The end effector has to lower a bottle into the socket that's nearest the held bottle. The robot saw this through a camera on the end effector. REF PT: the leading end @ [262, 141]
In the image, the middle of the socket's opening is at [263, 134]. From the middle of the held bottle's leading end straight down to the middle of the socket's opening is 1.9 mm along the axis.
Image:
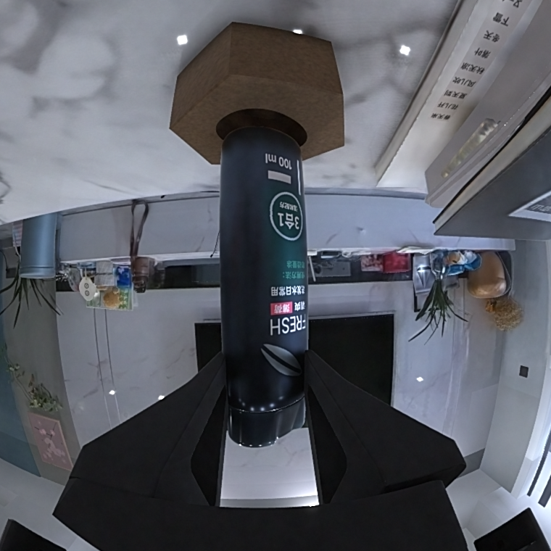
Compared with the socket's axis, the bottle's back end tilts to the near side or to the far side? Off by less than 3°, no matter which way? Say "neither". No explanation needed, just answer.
neither
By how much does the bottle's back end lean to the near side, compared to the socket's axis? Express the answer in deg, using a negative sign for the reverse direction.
-1
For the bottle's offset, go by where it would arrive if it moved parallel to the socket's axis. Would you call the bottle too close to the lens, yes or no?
No
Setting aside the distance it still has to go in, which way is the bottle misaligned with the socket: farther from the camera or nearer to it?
Farther
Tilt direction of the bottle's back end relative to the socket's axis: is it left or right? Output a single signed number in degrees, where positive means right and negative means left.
-1
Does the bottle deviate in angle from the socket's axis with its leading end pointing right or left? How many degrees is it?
1° right
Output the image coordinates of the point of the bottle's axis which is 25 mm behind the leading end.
[263, 192]
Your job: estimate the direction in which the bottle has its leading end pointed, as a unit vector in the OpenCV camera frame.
[-0.02, -1.00, 0.01]
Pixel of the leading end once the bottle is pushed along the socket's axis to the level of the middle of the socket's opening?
[262, 138]
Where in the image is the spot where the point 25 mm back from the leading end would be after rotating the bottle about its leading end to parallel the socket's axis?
[264, 192]
